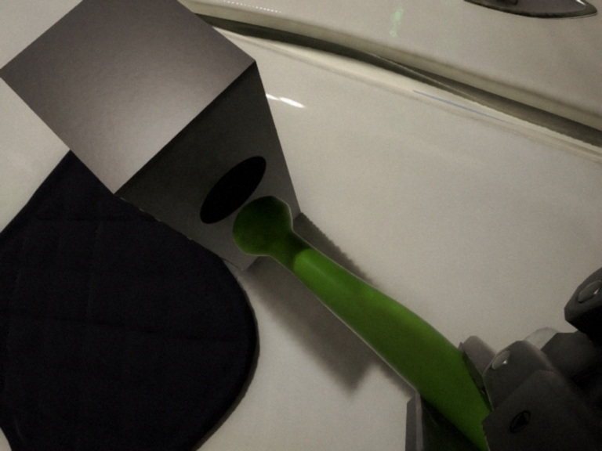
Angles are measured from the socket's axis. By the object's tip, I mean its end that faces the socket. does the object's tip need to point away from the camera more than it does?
yes

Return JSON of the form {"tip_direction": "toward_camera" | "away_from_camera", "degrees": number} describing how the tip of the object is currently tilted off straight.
{"tip_direction": "toward_camera", "degrees": 3}

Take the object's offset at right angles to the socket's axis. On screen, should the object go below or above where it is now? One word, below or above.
above

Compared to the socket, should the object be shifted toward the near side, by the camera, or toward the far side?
Toward the near side, 9.4 mm.

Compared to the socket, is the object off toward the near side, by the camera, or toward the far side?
Toward the far side, 9.4 mm.
